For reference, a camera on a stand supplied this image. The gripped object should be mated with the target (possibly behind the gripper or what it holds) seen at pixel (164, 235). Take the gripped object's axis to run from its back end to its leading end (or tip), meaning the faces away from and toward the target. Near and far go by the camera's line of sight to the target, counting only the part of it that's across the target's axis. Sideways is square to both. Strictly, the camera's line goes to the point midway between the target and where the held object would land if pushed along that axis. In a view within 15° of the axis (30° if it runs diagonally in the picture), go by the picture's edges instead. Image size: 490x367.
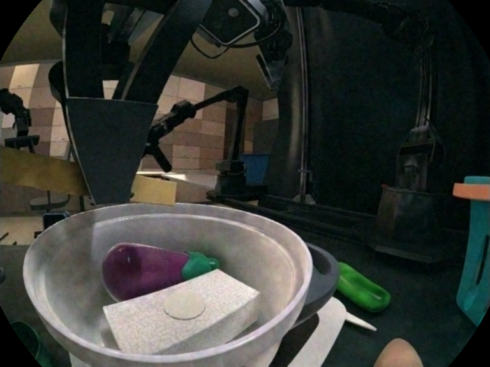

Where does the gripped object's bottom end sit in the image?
(78, 194)
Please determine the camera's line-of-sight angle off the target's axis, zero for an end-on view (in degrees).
69 degrees
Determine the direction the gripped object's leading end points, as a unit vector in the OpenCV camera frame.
[-0.07, 0.99, -0.13]
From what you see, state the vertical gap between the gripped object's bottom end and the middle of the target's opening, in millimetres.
18.5 mm
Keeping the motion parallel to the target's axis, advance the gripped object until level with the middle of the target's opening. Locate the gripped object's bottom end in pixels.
(84, 242)
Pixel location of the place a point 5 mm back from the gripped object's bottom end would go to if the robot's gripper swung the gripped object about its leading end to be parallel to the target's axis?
(77, 180)
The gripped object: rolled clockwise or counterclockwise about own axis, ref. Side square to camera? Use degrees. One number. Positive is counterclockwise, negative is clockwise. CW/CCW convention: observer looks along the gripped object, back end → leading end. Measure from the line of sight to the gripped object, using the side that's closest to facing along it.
+4
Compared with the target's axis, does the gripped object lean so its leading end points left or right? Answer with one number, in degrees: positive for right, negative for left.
-9
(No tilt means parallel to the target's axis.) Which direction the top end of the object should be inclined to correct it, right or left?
It should be inclined to the left.
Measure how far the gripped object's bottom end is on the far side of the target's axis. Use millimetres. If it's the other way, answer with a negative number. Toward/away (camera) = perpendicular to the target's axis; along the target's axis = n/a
-0.3
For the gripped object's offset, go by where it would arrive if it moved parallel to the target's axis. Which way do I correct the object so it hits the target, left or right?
right
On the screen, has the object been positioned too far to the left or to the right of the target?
It has been positioned too far to the left.
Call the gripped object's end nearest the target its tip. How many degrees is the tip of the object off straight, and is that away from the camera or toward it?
10°, toward the camera
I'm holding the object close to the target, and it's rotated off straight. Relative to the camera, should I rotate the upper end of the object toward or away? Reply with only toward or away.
toward
